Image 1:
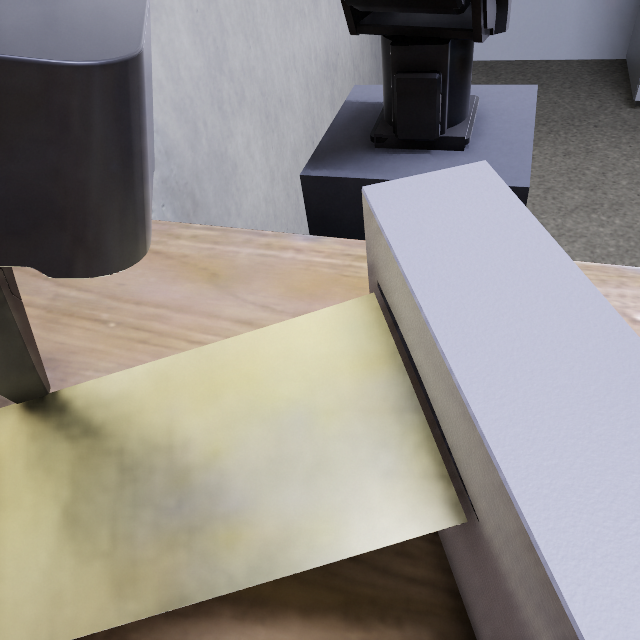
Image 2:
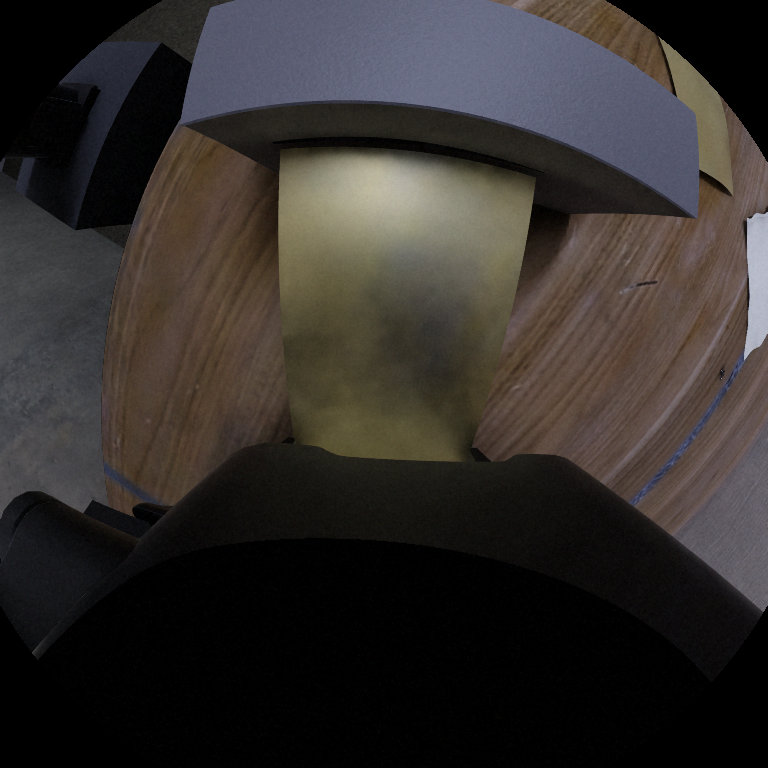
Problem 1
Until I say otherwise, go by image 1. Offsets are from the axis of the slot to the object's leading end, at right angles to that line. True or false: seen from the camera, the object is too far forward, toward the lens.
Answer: False
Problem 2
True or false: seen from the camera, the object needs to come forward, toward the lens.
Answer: True
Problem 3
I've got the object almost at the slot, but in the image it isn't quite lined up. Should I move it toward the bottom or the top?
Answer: top
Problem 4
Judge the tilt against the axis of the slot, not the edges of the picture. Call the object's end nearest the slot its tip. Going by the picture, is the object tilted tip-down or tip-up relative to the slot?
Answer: tip-up
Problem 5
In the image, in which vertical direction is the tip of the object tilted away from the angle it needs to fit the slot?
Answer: Up
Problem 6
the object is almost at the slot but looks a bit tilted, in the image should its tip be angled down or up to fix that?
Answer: its tip should be angled down.
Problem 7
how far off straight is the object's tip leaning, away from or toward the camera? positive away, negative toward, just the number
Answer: -5°
